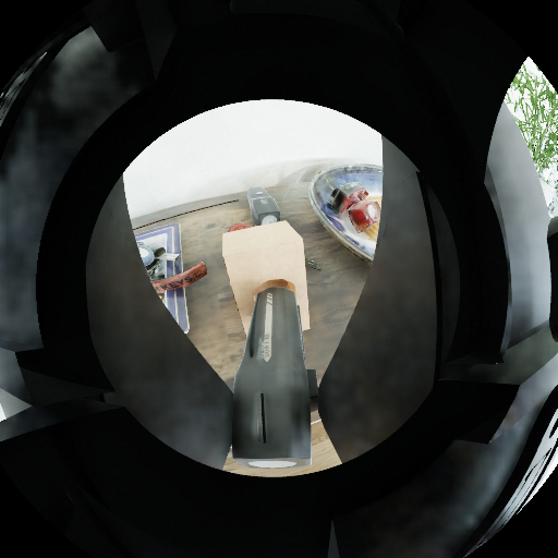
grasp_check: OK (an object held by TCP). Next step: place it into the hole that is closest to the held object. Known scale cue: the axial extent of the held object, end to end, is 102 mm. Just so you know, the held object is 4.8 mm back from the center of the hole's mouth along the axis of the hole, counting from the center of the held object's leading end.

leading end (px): [276, 301]
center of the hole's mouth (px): [274, 298]
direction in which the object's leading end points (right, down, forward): [-0.01, -0.57, 0.82]
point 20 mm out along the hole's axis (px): [280, 316]
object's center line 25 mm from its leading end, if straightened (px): [285, 325]
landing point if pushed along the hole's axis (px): [274, 297]
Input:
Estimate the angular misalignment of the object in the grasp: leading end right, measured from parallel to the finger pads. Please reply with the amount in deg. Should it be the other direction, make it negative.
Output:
4
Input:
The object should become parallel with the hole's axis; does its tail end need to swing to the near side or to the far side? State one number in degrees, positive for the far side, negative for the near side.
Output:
-1
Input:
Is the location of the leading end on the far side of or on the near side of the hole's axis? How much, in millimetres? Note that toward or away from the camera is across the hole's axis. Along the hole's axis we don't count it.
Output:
0.8 mm to the near side
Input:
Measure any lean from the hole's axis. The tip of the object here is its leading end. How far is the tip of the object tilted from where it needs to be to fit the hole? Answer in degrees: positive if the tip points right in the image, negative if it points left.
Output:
+13°
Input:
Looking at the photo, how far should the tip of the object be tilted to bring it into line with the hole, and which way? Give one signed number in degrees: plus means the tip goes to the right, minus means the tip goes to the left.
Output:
-13°
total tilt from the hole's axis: 13°
